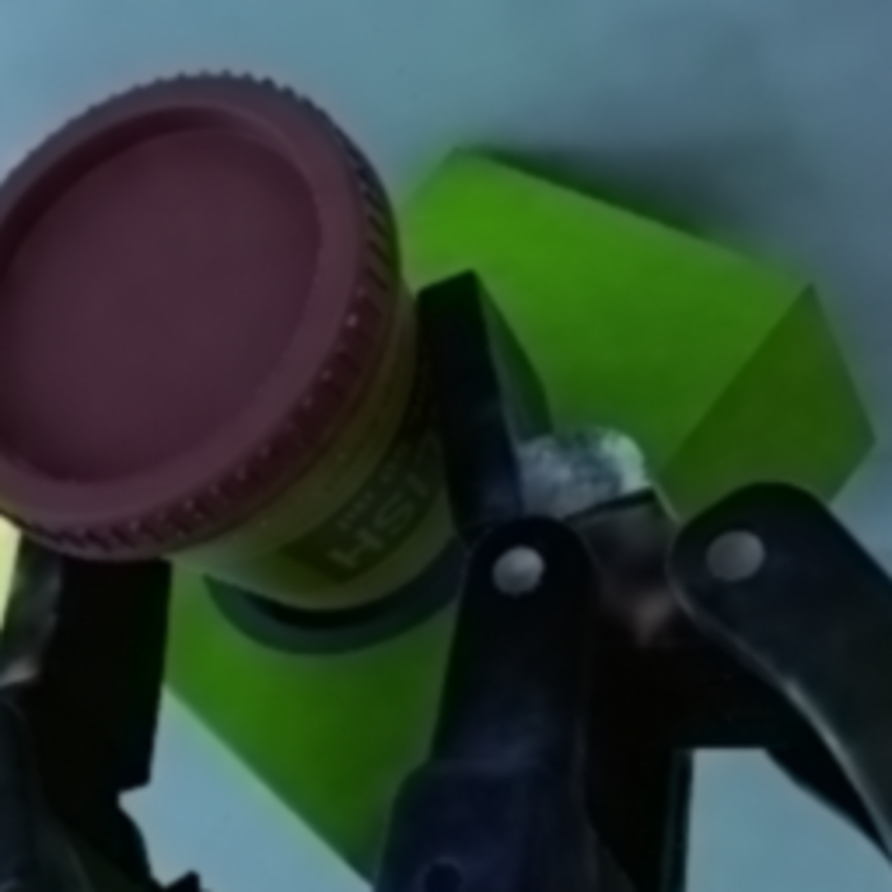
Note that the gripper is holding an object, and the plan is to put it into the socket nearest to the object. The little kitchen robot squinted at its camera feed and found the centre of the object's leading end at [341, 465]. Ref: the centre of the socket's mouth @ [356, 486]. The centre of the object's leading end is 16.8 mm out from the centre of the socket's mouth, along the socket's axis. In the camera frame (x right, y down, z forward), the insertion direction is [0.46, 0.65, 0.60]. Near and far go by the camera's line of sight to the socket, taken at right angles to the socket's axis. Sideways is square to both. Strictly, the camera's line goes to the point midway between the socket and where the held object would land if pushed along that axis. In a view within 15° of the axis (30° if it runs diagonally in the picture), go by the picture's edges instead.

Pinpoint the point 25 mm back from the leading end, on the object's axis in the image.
[249, 385]

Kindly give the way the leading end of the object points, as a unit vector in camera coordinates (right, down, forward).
[0.44, 0.49, 0.75]

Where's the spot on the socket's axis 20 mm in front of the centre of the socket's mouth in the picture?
[289, 403]

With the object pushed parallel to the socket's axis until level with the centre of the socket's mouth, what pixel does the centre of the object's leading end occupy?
[398, 535]

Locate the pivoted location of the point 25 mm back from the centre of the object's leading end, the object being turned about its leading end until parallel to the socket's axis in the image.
[246, 347]

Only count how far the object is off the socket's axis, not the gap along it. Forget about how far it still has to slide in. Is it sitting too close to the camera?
Yes

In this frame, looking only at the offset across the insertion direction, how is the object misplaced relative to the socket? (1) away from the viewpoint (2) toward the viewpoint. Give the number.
2

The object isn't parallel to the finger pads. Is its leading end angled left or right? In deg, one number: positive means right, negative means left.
0.8

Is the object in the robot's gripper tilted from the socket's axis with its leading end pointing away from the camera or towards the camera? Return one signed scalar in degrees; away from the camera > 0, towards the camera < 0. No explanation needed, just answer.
11.1

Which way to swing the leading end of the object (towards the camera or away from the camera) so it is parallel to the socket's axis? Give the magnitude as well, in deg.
11.1° towards

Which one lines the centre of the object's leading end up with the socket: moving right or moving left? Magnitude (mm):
0.2 mm left
